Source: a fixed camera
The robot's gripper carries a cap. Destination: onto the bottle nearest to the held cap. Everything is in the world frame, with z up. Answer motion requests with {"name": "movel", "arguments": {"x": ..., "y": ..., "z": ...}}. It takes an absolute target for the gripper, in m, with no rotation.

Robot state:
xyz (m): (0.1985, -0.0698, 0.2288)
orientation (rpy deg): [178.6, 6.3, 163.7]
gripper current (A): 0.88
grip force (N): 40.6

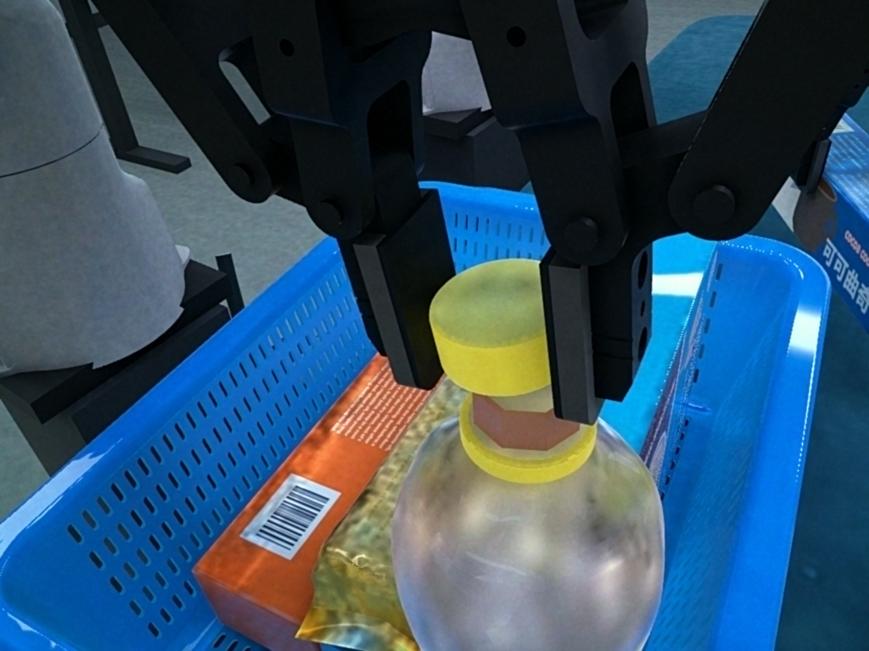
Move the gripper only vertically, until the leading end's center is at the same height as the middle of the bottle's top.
{"name": "movel", "arguments": {"x": 0.1985, "y": -0.0698, "z": 0.2231}}
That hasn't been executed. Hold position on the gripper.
{"name": "movel", "arguments": {"x": 0.1985, "y": -0.0698, "z": 0.2288}}
